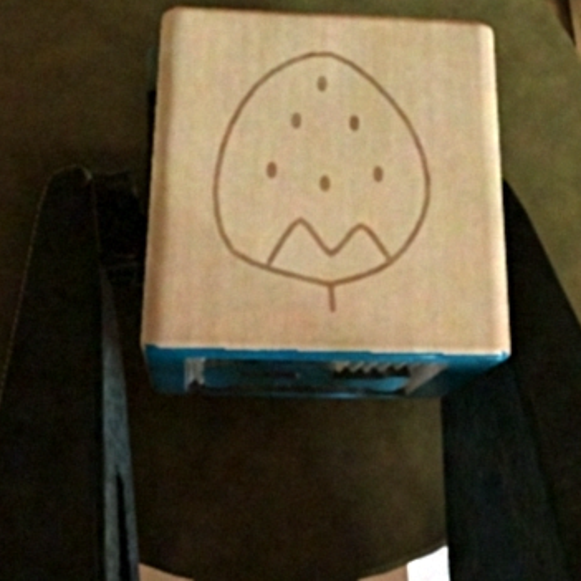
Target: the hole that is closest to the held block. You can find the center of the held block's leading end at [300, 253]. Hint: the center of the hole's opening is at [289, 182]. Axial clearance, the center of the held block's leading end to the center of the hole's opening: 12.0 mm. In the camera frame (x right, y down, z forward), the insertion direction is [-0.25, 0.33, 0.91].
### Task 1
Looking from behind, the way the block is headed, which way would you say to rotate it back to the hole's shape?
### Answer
Counterclockwise.
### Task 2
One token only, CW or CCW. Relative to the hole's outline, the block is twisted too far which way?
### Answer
CW
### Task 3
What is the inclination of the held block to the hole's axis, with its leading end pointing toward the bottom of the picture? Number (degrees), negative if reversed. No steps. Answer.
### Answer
3
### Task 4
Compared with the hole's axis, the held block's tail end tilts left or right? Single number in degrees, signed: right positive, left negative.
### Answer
-8
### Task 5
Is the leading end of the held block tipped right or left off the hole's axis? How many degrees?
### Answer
8 degrees right
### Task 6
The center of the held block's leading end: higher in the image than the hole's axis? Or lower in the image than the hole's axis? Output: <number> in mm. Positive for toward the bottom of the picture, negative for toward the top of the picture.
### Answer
10.7
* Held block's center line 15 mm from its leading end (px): [313, 217]
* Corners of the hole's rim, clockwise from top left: [146, 46], [411, 53], [435, 321], [149, 331]
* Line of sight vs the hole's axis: 19 degrees
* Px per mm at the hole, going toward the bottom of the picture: 8.1
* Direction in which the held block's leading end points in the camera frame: [-0.11, 0.39, 0.92]
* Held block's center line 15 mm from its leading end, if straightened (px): [336, 225]
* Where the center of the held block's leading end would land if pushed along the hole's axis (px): [276, 271]
